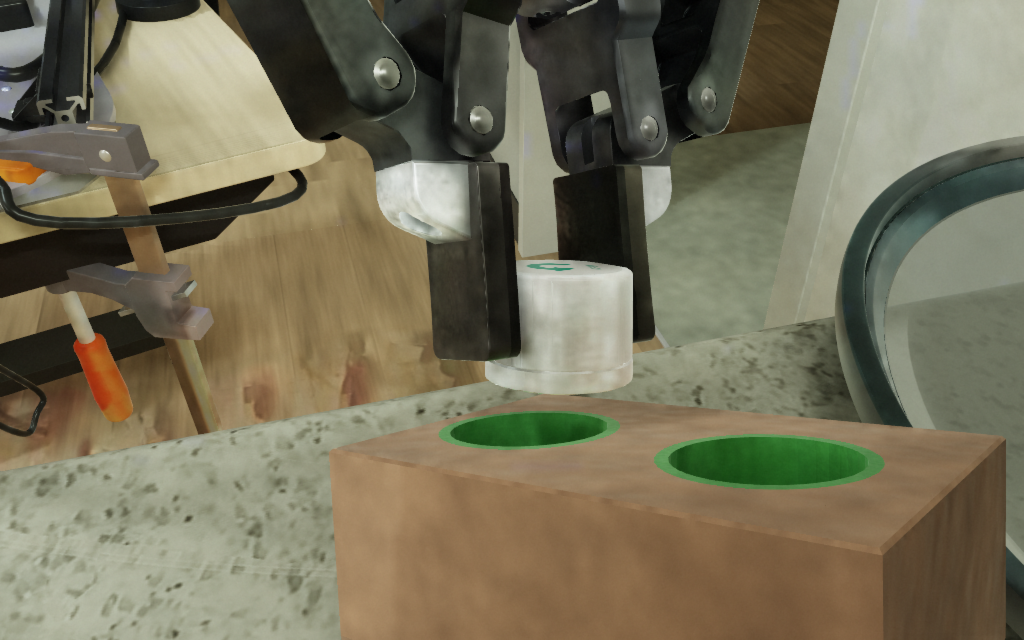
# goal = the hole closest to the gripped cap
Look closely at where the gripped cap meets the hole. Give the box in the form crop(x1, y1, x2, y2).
crop(390, 190, 780, 580)
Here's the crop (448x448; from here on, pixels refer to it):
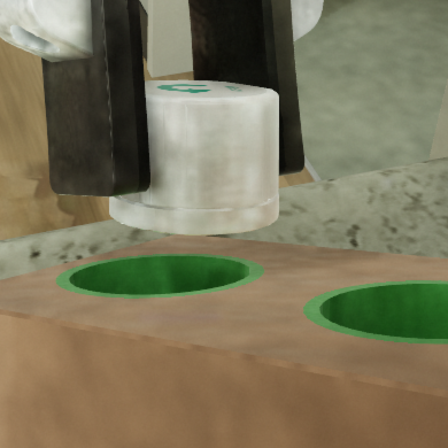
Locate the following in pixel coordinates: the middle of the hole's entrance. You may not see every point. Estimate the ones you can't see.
[160, 273]
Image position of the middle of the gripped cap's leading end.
[193, 213]
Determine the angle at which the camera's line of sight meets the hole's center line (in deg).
78
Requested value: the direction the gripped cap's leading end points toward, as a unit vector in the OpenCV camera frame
[-0.02, 0.98, 0.18]
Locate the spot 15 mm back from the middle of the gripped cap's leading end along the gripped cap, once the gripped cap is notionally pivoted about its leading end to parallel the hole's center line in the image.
[190, 131]
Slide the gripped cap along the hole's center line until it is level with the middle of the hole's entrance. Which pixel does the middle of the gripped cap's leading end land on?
[195, 265]
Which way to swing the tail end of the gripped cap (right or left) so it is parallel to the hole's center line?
left
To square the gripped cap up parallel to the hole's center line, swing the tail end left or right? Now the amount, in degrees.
4° left
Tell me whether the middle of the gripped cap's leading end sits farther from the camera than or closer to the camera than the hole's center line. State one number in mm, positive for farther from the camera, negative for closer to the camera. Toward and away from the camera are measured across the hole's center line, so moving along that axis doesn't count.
5.9
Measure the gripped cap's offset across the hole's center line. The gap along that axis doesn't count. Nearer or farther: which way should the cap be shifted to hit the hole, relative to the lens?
Nearer
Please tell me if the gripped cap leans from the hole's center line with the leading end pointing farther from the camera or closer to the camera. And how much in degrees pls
5° farther
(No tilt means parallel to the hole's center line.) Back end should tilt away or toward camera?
away
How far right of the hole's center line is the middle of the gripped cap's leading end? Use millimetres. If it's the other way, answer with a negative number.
6.5
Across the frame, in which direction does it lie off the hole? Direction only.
right
